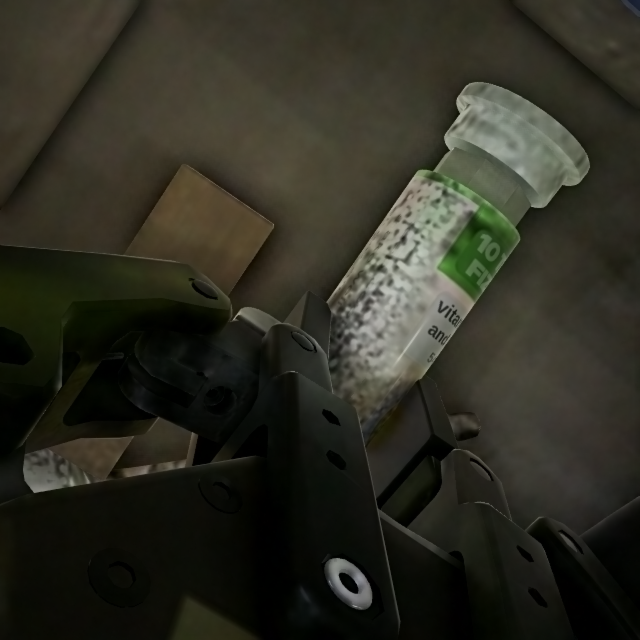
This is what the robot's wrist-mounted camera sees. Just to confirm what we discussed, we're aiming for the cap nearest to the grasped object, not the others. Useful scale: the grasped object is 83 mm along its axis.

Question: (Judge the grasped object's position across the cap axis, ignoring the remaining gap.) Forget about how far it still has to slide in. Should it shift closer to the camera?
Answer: Yes
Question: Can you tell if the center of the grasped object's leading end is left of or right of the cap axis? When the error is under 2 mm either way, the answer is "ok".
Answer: ok
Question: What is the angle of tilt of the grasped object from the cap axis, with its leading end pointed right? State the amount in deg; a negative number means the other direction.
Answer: -1
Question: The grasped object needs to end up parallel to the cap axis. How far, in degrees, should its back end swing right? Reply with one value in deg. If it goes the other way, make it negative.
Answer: -1
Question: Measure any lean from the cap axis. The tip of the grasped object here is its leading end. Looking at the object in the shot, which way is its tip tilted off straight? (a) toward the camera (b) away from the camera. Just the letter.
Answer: b
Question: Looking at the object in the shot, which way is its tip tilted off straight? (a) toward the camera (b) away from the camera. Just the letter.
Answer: b
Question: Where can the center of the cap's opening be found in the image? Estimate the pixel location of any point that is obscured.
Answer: (493,172)
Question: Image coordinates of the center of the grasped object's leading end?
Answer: (487,178)
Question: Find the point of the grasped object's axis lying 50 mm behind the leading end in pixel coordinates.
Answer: (364,350)
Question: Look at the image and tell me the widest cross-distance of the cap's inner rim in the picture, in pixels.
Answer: 117 px
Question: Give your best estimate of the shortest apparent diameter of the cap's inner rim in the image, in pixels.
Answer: 26 px
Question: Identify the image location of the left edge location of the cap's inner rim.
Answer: (445,138)
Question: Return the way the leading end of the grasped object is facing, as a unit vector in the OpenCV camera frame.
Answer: [0.58, -0.81, -0.04]
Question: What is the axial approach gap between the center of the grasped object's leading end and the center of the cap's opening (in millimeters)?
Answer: 1.5 mm
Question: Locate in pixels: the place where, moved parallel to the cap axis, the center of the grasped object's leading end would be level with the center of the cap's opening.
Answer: (491,173)
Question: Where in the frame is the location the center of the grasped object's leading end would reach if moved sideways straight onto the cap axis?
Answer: (489,177)
